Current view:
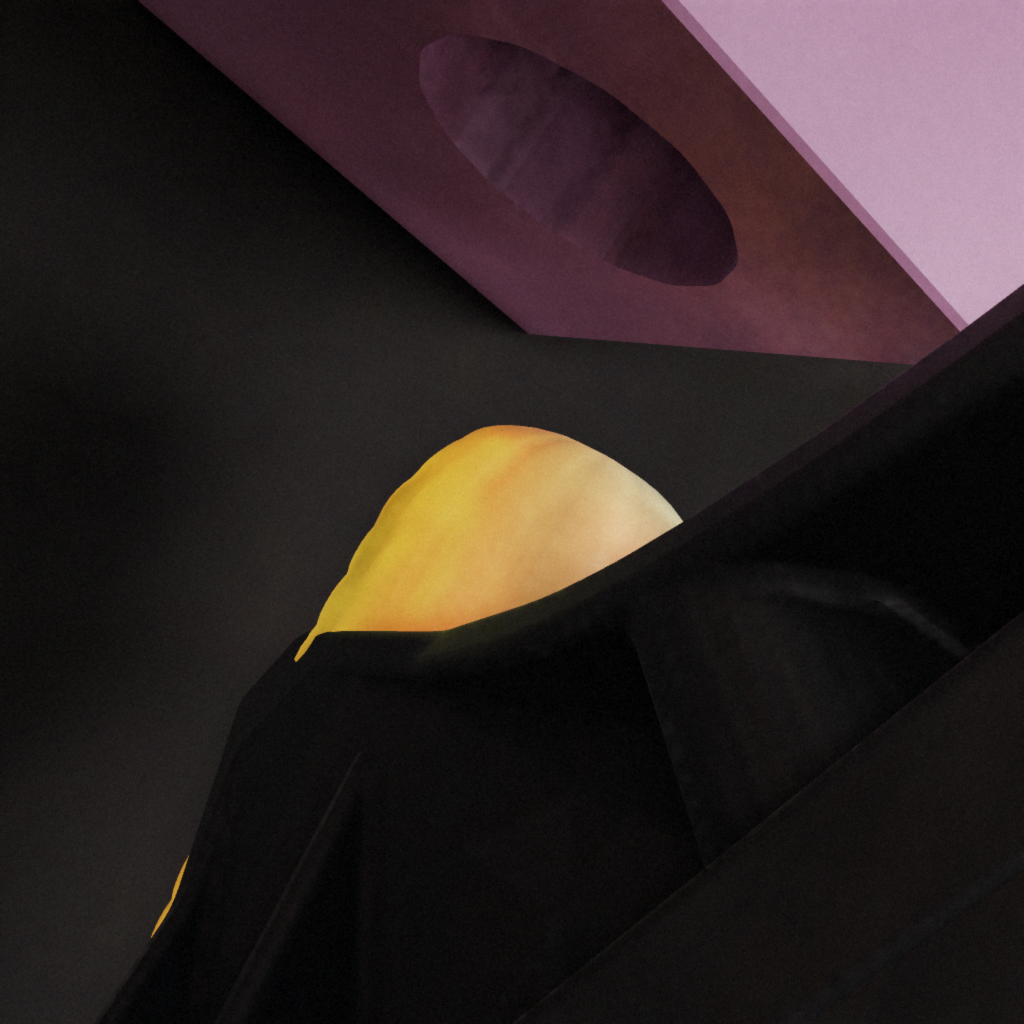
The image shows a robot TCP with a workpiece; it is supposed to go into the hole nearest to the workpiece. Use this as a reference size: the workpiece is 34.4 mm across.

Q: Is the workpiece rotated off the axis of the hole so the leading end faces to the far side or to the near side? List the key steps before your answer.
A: Leading end at (608, 457)
10 mm back along its center line: (558, 544)
If it were straight, that would be at (554, 541)
The difference has a component of 0.8 px to the far side
At about 1.46 px/mm, that's 0.8 / 1.46 = 0.5 mm
Its back end leans asin(0.5 / 10) = 3° that way, so its leading end points to the near side
=> Near side

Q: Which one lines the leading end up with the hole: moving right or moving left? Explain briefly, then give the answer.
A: Leading end at (608, 457), hole at (574, 171)
Gap along the axis ≈ 21.9 mm
Pushed straight in, it lands at (724, 279)
Its miss has a component of 184.6 px right
Scale that way ≈ 9.94 px/mm
Offset = 184.6 / 9.94 = 18.6 mm
=> Left

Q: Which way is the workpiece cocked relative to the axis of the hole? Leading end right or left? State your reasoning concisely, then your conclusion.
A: Leading end at (608, 457)
10 mm back along its center line: (558, 544)
If it were straight, that would be at (554, 541)
The difference has a component of 5.2 px right
At about 10.11 px/mm, that's 5.2 / 10.11 = 0.5 mm
Its back end leans asin(0.5 / 10) = 3° that way, so its leading end points left
=> Left

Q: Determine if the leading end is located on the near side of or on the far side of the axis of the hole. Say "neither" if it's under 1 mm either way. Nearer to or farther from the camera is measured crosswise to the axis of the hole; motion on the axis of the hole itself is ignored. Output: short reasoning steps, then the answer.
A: Leading end at (608, 457), hole at (574, 171)
Gap along the axis ≈ 21.9 mm
Pushed straight in, it lands at (724, 279)
Its miss has a component of 6.2 px to the far side
Scale that way ≈ 3.73 px/mm
Offset = 6.2 / 3.73 = 1.7 mm
=> Far side
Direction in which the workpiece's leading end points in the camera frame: [0.50, -0.86, 0.07]
